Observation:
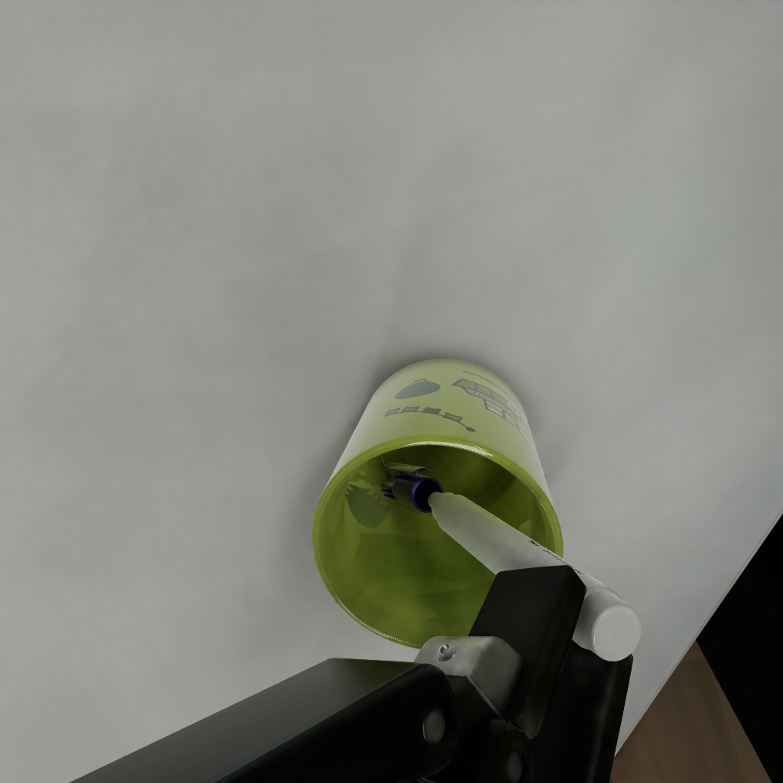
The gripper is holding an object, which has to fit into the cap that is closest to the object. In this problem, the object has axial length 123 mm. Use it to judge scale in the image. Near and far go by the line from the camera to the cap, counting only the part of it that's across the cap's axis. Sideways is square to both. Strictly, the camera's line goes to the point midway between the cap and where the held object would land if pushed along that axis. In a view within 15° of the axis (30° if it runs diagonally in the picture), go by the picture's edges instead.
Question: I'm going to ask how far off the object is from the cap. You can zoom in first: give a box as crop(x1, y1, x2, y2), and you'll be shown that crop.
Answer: crop(370, 450, 470, 550)
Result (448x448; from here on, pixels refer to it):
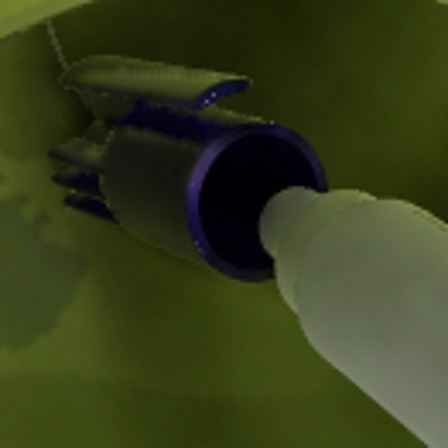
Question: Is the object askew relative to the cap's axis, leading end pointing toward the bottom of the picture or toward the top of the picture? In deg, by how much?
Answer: 7° up
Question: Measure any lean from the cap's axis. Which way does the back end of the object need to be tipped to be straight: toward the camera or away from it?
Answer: The back end needs to be tipped away from the camera.
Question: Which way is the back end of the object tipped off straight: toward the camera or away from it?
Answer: The back end is tipped toward the camera.
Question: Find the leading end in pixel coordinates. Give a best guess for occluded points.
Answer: (269, 205)
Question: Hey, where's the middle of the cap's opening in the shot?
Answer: (259, 202)
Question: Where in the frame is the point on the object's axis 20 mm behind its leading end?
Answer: (342, 260)
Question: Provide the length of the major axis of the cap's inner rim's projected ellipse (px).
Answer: 138
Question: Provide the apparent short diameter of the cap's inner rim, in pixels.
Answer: 119
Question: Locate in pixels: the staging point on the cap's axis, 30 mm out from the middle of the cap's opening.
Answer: (412, 253)
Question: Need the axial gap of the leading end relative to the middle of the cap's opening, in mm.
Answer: 2.4
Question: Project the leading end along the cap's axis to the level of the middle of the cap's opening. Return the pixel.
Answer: (258, 202)
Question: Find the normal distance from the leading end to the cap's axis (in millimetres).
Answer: 0.2
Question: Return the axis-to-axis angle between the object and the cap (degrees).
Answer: 9
